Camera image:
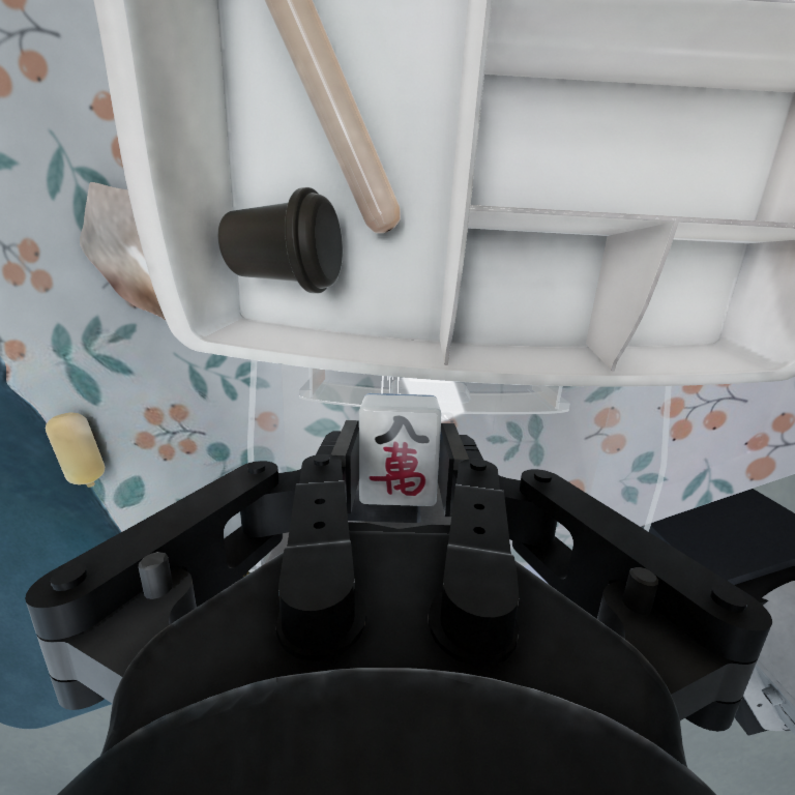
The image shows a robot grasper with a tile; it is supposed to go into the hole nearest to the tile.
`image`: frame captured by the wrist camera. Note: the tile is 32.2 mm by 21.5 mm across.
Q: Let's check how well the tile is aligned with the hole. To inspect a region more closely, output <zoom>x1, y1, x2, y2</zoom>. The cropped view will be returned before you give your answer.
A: <zoom>320, 360, 500, 540</zoom>
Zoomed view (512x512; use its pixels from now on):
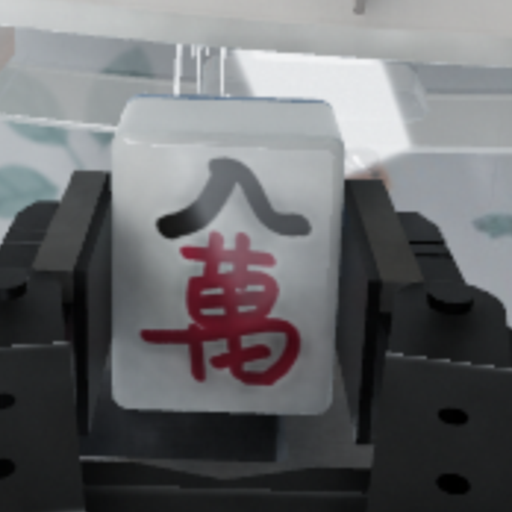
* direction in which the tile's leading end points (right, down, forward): [-0.02, 0.96, 0.27]
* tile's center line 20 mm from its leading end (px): (225, 259)

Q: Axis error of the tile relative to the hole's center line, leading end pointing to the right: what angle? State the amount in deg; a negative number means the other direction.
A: 1
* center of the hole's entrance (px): (174, 412)
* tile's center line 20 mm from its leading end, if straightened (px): (227, 261)

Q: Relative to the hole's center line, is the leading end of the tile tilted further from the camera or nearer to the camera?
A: nearer
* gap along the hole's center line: 7.6 mm
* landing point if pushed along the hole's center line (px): (220, 421)
